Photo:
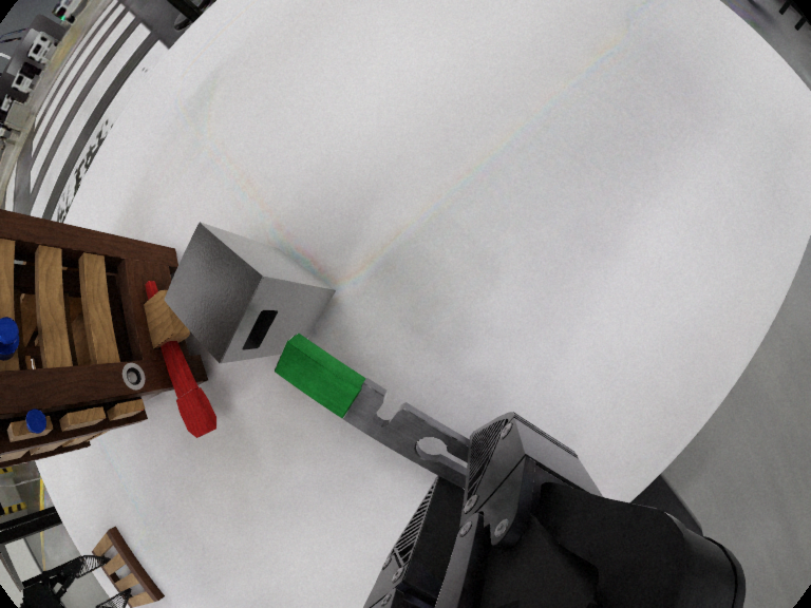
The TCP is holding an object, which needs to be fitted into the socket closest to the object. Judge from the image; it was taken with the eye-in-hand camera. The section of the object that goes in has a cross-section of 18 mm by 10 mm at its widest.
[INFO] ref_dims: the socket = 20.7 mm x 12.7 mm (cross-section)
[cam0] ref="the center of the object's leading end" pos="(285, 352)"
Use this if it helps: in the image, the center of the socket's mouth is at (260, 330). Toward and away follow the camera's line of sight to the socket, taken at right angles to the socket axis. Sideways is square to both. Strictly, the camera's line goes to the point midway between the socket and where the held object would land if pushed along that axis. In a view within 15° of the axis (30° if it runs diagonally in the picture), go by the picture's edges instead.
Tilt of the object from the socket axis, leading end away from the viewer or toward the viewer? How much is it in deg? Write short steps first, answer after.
If it were straight, the object would be seen about 66° from end-on
It's seen about 76° from end-on
Its tail end leans 76 - 66 = 10° away from the viewer, so its leading end points toward the viewer
Answer: Toward, 10°
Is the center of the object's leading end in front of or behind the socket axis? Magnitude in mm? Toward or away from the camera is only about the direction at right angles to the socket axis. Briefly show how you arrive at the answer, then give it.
Leading end at (285, 352), socket at (260, 330)
Gap along the axis ≈ 16.2 mm
Pushed straight in, it lands at (260, 329)
Its miss has a component of 0.5 px toward the viewer
Scale that way ≈ 1.11 px/mm
Offset = 0.5 / 1.11 = 0.5 mm
Answer: In front, 0.5 mm
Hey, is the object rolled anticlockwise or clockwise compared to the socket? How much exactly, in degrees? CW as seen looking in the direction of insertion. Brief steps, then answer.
Across its leading end, its midline runs from (279, 367) to (292, 335)
Matched to the socket, that would run from (276, 369) to (295, 334)
So it's rolled about 15° anticlockwise
Answer: Anticlockwise, 15°
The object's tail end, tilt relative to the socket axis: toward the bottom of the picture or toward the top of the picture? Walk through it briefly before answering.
Leading end at (285, 352)
50 mm back along its center line: (386, 419)
If it were straight, that would be at (381, 428)
The difference has a component of 10.5 px toward the top of the picture
At about 2.5 px/mm, that's 10.5 / 2.5 = 4.2 mm
Its tail end leans asin(4.2 / 50) = 5° that way, so its leading end points toward the bottom of the picture
Answer: Up
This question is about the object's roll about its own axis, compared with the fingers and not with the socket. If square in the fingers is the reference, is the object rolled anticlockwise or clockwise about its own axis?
Anticlockwise
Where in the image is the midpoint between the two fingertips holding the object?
(478, 471)
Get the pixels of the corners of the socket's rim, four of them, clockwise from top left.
(261, 309), (278, 310), (258, 348), (241, 350)
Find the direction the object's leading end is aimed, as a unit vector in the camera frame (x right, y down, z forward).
[-0.84, -0.54, 0.04]
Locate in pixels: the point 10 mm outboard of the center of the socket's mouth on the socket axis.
(275, 343)
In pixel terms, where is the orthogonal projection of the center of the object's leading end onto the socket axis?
(285, 352)
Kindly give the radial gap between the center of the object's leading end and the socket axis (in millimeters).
0.4 mm
